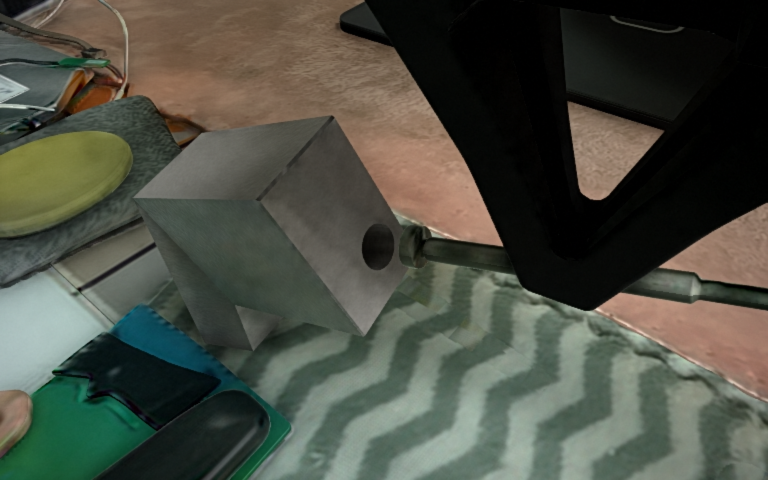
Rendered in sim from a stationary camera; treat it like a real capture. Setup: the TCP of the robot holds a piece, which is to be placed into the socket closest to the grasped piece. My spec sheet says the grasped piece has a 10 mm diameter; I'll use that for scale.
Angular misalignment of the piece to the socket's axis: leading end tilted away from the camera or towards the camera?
towards

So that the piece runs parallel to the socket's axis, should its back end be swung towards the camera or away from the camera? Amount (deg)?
9° towards

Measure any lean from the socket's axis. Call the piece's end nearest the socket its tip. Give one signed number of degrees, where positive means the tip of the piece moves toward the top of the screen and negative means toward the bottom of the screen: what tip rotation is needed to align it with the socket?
-3

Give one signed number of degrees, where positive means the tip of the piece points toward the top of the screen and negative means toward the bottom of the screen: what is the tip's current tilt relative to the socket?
3

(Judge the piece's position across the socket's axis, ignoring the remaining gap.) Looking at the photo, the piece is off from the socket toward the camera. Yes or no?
No

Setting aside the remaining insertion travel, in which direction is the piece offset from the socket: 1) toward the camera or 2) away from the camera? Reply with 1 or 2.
2

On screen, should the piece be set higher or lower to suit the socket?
lower
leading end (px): (407, 245)
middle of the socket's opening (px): (378, 246)
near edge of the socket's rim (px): (361, 245)
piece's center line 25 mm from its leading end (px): (508, 260)
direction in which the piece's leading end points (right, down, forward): [-0.83, -0.12, 0.55]
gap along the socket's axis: 6.9 mm
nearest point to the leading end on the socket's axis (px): (400, 248)
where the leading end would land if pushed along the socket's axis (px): (385, 243)
